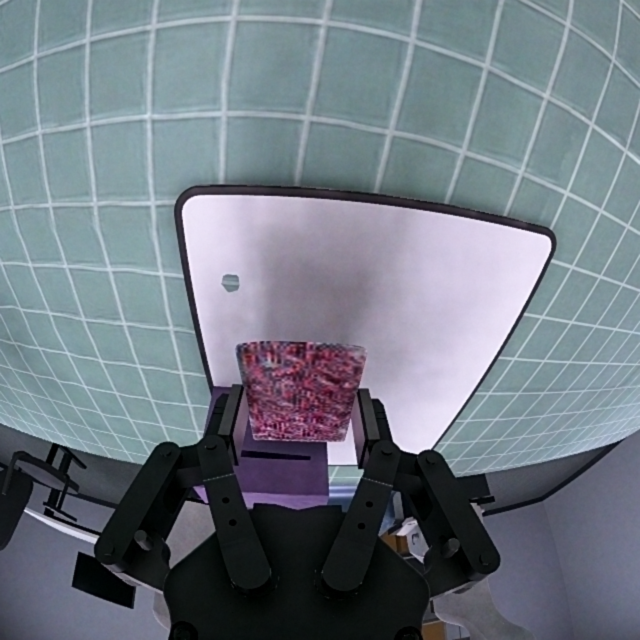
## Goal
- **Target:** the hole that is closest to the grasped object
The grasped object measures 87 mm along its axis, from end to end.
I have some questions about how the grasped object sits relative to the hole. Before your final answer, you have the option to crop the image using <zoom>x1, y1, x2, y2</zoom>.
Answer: <zoom>140, 250, 410, 520</zoom>
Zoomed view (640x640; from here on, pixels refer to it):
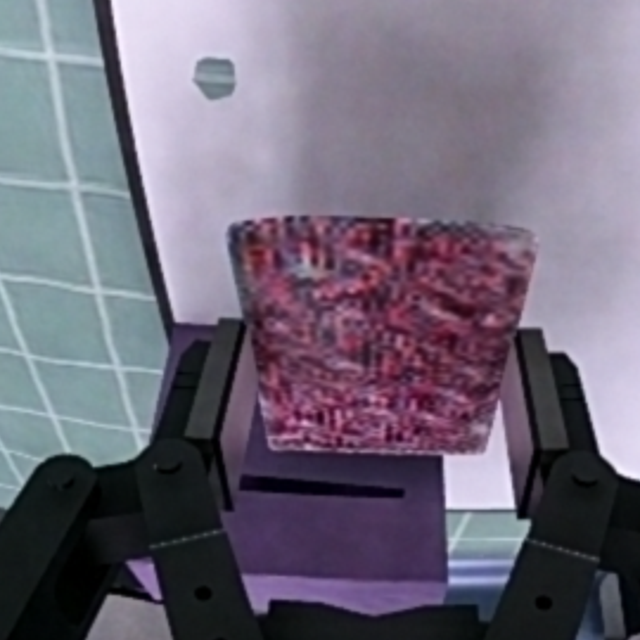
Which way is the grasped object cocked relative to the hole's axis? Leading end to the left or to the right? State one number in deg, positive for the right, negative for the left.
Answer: 1
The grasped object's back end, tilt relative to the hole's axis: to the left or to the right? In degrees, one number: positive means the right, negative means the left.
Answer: -1
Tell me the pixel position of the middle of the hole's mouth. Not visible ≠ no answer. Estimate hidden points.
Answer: (297, 486)
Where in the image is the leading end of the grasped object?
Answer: (377, 452)
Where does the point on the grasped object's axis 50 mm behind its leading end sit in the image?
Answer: (379, 343)
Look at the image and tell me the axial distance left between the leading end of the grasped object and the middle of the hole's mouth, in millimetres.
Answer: 19 mm
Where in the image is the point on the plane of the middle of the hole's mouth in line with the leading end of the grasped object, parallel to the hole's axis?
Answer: (375, 482)
